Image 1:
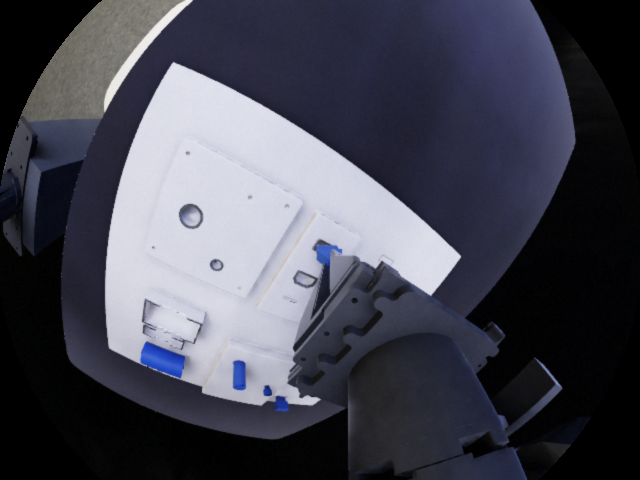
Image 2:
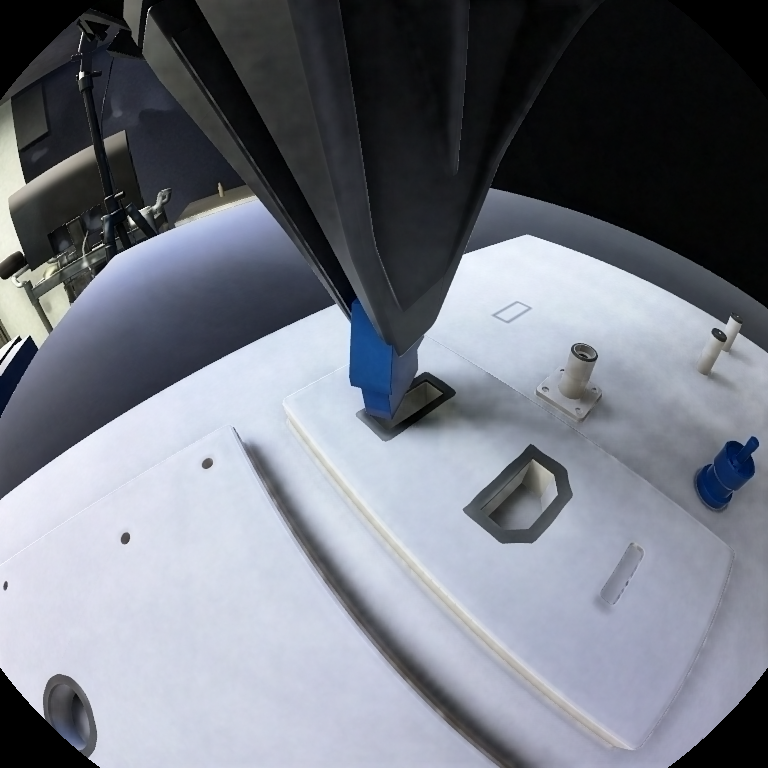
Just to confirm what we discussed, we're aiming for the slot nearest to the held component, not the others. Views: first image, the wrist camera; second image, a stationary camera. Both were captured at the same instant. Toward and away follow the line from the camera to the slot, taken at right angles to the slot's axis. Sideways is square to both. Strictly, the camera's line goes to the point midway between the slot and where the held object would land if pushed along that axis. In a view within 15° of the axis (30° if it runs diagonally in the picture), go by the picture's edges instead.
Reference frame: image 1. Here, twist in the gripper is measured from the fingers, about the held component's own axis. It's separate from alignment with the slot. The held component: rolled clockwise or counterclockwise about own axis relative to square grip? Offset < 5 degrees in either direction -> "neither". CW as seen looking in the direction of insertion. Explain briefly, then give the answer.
Across its leading end, its midline runs from (316, 248) to (336, 248)
Square in the fingers, that would run from (317, 244) to (334, 252)
So it's rolled about 27° counterclockwise
So: counterclockwise

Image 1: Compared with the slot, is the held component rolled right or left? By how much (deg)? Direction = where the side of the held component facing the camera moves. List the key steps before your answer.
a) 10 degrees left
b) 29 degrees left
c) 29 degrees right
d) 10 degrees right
Across its leading end, its midline runs from (316, 248) to (336, 248)
Matched to the slot, that would run from (317, 244) to (334, 253)
So it's rolled about 29° left
So: b

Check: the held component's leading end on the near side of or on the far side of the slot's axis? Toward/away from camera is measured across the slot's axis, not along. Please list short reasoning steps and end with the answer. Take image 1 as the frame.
Image 1: leading end at (326, 248), slot at (326, 249)
Image 2: leading end at (393, 390), slot at (407, 403)
Let g be the gap along the axis, d the offset away from image 1's camera, and s the offset to the right in image 1
s ≈ 0.5 mm
In image 1 it looks -0.3 mm out along the axis: 0.52 g + 0.85 d = -0.3
In image 2 it looks 3.3 mm out along the axis: 0.7 g + 0.1 d + 0.71 s = 3.3
Solving: g = 4.7 mm, d = -3.2 mm
So: near side
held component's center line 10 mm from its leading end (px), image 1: (329, 254)
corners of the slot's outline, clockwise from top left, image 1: (319, 241), (336, 250), (332, 256), (314, 248)
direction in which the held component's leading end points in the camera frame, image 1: [-0.21, -0.41, 0.89]
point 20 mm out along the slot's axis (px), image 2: (404, 337)
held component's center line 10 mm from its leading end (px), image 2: (390, 358)
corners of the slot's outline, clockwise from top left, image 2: (368, 413), (425, 378), (445, 392), (386, 431)
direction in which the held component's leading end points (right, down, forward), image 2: [0.10, 0.73, 0.67]
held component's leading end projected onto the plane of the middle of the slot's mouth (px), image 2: (395, 403)
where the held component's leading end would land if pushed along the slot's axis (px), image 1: (325, 246)
